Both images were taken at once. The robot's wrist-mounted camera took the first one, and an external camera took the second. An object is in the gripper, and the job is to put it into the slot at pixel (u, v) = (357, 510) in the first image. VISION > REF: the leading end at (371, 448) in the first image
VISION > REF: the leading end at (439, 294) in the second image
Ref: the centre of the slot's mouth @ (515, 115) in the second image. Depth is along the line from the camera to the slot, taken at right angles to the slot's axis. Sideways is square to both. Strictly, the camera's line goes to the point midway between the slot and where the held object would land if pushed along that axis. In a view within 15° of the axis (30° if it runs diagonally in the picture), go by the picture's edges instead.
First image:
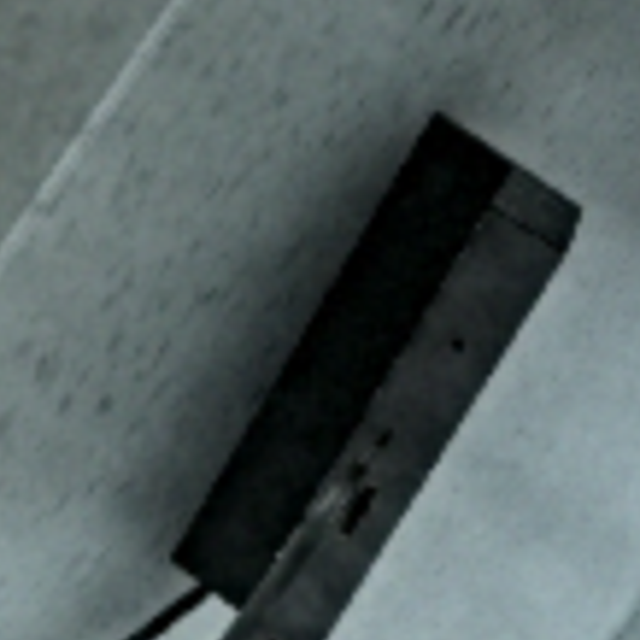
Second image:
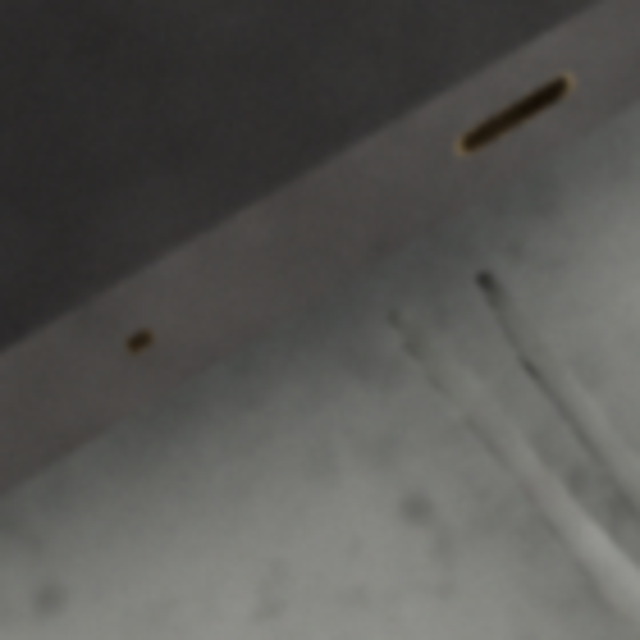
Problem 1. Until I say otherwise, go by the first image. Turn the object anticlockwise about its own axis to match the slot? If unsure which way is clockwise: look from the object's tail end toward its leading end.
Yes

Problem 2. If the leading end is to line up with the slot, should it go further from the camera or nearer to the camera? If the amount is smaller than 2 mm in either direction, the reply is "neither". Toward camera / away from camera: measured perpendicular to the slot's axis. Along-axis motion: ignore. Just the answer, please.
Further

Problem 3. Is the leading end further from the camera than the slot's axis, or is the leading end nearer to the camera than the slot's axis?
Nearer

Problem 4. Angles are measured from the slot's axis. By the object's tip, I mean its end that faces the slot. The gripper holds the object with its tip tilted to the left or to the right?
The tip is tilted to the right.

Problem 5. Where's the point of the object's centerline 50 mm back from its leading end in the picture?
(290, 563)

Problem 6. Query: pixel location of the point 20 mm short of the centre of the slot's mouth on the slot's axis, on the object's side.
(333, 556)

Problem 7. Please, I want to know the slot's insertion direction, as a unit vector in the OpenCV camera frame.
[0.15, -0.31, 0.94]

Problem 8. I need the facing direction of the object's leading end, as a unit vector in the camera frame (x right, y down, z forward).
[0.18, -0.30, 0.94]

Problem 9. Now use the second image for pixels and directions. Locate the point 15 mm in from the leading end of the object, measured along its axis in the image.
(581, 477)

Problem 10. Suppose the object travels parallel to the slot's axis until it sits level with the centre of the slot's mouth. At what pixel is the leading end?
(385, 225)

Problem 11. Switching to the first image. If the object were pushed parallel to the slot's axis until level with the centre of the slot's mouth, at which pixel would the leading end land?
(378, 435)
